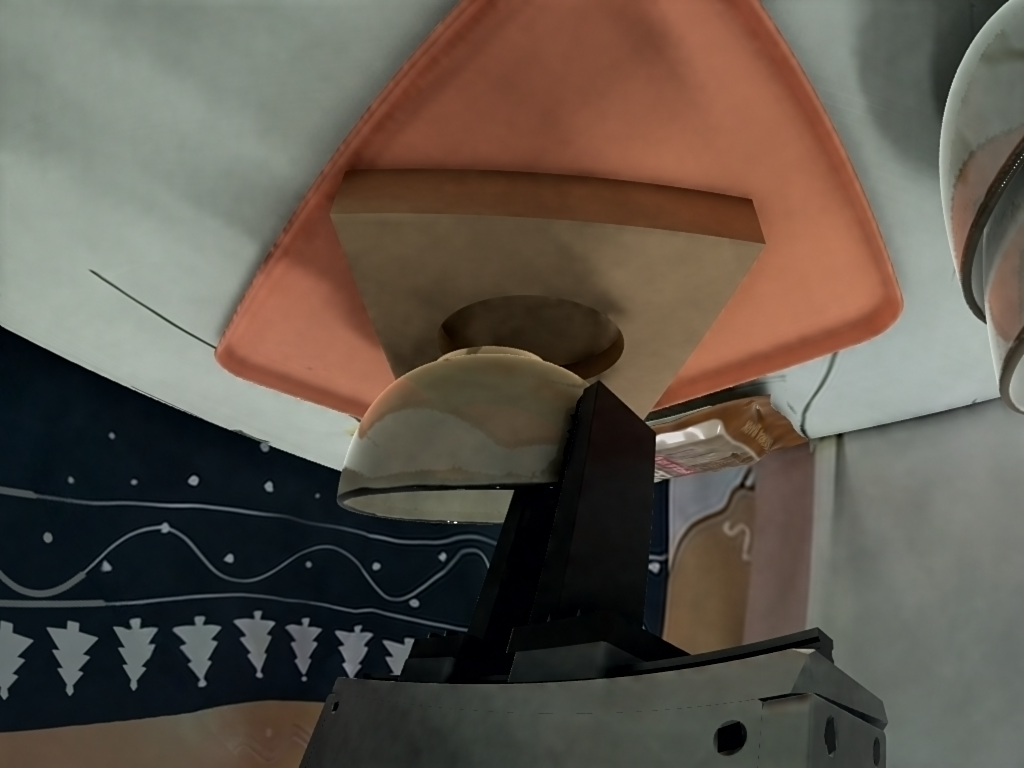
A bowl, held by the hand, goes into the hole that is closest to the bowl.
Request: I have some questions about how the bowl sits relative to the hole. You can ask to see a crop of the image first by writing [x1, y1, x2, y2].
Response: [300, 170, 730, 600]
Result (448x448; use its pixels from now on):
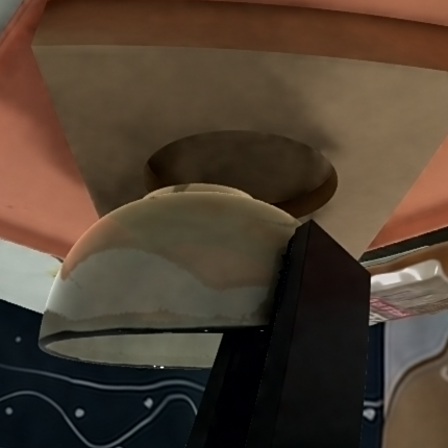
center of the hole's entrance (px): (239, 185)
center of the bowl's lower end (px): (197, 207)
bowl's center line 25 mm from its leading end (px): (198, 268)
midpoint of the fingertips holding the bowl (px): (308, 267)
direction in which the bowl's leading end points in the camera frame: [-0.02, -0.94, 0.35]
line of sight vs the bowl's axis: 68°
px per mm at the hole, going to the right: 2.6
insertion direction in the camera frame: [0.05, -0.91, 0.41]
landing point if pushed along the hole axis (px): (199, 190)
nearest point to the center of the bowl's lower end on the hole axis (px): (239, 202)
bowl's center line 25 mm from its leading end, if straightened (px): (193, 267)
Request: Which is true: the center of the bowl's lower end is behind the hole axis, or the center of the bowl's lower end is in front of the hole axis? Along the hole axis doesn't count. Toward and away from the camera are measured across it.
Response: behind
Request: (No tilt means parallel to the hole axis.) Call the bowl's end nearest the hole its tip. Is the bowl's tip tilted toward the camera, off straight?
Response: Yes.
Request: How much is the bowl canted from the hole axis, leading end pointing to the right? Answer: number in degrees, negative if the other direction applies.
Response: -4
